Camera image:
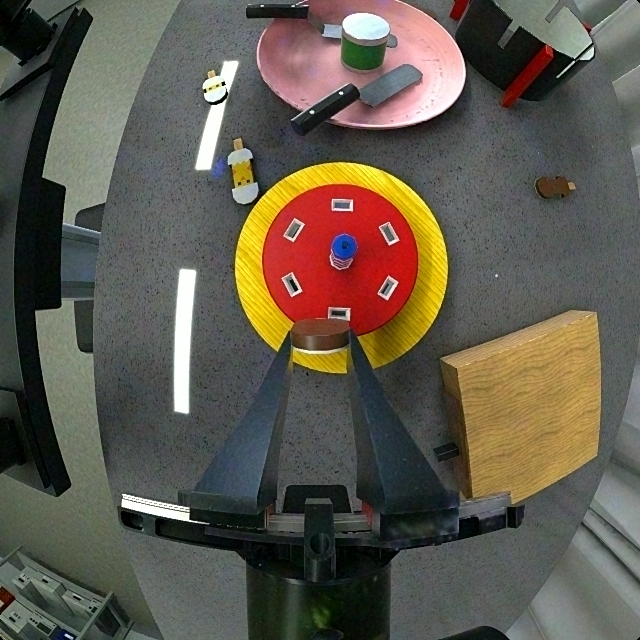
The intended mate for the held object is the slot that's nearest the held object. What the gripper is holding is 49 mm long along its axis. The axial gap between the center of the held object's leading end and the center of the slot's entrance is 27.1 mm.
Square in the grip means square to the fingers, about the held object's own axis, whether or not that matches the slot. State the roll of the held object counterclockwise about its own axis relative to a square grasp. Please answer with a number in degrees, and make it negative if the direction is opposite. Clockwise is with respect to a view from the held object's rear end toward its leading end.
2.5
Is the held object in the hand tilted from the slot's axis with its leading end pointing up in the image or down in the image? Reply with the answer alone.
up
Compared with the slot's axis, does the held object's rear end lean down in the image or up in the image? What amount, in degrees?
down, 8.1 degrees
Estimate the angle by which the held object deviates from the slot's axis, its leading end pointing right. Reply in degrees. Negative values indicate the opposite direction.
1.0
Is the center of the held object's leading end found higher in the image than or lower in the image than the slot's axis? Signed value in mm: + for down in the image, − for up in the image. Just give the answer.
1.6
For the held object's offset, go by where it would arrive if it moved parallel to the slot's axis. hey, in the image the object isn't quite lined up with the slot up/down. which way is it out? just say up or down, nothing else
down
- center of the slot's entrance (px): [339, 314]
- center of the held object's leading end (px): [323, 319]
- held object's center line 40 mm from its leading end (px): [319, 338]
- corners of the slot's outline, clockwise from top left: [330, 309], [348, 309], [348, 318], [330, 318]
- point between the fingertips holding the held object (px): [319, 333]
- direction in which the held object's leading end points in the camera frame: [0.04, -0.21, 0.98]
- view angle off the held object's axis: 12.3 degrees
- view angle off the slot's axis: 3.7 degrees
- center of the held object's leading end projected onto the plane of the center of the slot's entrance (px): [323, 316]
